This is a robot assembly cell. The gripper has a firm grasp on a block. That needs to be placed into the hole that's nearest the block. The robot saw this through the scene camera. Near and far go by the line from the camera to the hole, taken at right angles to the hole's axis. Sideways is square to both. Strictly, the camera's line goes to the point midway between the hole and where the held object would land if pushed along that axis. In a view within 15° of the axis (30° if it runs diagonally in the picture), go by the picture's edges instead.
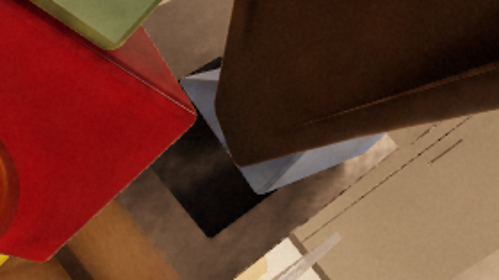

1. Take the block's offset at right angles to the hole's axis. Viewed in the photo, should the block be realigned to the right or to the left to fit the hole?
Left

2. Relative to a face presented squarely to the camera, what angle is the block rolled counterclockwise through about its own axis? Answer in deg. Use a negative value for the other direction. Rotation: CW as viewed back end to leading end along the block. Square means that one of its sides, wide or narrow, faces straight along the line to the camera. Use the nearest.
-24

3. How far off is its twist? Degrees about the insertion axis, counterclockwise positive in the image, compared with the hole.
-10

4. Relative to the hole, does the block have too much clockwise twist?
Yes.

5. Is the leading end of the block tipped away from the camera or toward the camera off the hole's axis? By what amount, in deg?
8° toward

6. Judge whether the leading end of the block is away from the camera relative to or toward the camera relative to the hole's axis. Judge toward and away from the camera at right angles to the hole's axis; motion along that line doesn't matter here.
away

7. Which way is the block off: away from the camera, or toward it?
away

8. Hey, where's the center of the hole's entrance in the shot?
(216, 141)

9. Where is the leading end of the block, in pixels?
(271, 120)

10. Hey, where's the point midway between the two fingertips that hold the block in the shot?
(279, 110)

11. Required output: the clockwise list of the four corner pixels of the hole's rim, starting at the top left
(111, 118), (222, 54), (314, 162), (209, 240)

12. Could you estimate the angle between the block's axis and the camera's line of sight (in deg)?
50

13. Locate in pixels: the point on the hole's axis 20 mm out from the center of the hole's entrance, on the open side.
(261, 80)

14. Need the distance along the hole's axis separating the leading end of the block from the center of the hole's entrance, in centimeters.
0.31

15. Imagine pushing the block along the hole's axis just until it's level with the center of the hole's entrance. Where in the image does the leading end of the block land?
(264, 128)

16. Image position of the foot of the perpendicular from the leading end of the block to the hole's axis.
(222, 133)
